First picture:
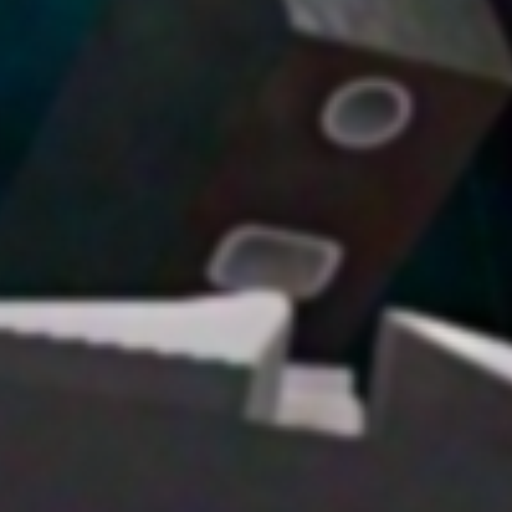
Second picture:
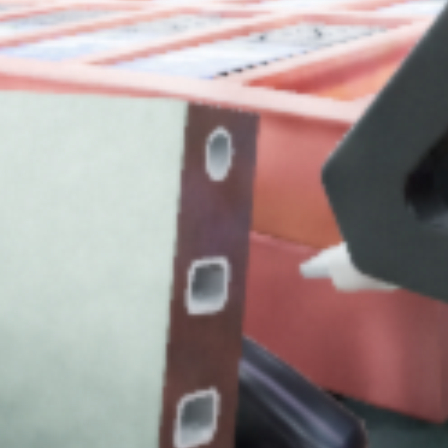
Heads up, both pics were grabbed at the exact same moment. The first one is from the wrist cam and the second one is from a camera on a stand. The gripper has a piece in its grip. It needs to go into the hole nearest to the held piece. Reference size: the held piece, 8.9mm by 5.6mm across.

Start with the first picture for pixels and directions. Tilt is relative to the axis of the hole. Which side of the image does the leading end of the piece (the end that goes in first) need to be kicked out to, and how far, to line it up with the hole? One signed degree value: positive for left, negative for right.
10°
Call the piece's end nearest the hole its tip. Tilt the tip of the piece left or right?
Left
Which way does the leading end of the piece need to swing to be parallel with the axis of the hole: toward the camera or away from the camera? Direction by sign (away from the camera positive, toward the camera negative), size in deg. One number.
-18
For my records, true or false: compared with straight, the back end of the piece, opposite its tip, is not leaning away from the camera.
True
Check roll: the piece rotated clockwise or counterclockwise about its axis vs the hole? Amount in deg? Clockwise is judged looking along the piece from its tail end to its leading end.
22 deg counterclockwise
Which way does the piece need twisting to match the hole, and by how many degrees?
Clockwise, 22°
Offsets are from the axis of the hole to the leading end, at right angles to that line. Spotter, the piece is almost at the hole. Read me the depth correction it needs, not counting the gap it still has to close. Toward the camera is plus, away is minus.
-6 mm
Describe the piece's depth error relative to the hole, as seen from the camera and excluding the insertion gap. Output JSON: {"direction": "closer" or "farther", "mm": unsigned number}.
{"direction": "closer", "mm": 6}
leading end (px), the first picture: (310, 373)
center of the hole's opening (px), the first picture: (274, 263)
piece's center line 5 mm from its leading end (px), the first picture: (308, 409)
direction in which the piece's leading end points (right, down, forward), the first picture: [0.03, -0.32, 0.95]
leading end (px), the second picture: (315, 262)
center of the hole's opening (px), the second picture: (208, 285)
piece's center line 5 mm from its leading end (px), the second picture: (342, 261)
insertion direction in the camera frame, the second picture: [-0.87, -0.04, 0.50]
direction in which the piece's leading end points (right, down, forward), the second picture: [-0.67, 0.13, 0.73]
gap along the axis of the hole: 18 mm
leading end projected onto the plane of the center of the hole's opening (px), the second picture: (201, 248)
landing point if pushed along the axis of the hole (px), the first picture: (271, 216)
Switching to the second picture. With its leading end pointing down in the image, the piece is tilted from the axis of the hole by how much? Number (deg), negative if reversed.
6
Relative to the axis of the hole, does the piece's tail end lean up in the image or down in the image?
up
